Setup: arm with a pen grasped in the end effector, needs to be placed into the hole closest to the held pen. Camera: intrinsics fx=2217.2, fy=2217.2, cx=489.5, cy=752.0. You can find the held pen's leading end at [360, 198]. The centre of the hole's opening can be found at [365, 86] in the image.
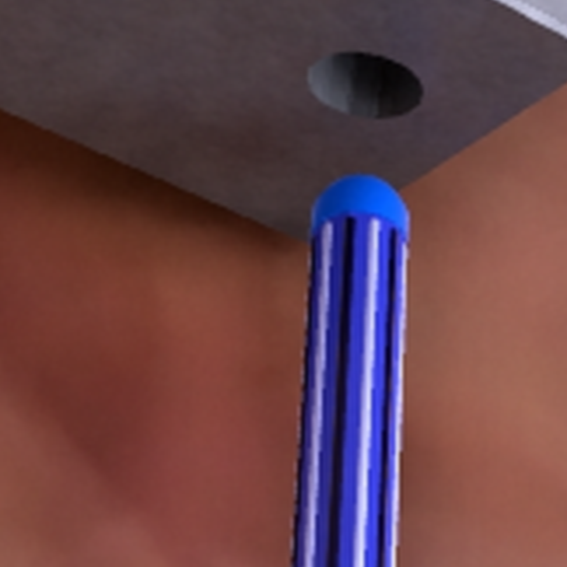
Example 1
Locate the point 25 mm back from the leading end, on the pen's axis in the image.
[346, 493]
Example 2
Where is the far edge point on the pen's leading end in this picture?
[357, 230]
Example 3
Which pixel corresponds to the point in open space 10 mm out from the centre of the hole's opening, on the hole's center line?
[347, 213]
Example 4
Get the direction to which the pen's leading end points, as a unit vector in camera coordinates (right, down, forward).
[0.01, -0.89, 0.46]
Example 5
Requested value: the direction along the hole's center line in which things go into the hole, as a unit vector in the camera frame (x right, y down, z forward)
[0.11, -0.96, 0.27]
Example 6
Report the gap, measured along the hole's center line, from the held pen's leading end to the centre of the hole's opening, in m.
0.006 m
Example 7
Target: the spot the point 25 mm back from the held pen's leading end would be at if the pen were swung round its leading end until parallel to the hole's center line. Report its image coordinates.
[315, 526]
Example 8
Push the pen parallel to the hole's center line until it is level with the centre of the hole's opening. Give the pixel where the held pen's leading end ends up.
[371, 119]
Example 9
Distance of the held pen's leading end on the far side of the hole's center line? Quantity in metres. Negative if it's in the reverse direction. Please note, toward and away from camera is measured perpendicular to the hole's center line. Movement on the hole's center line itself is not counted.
0.004
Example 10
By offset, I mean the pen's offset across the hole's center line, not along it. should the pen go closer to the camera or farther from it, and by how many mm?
closer to the camera, 4 mm
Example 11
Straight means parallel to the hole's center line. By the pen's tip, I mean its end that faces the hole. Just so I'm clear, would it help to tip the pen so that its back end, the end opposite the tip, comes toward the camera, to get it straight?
No
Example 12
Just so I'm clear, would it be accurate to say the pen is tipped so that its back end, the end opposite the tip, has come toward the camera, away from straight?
Yes
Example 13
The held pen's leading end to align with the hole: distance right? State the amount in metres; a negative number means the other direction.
-0.001
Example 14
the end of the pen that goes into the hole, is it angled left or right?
left
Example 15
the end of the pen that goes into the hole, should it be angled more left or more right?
right
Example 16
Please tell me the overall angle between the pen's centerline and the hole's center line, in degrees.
12.5°
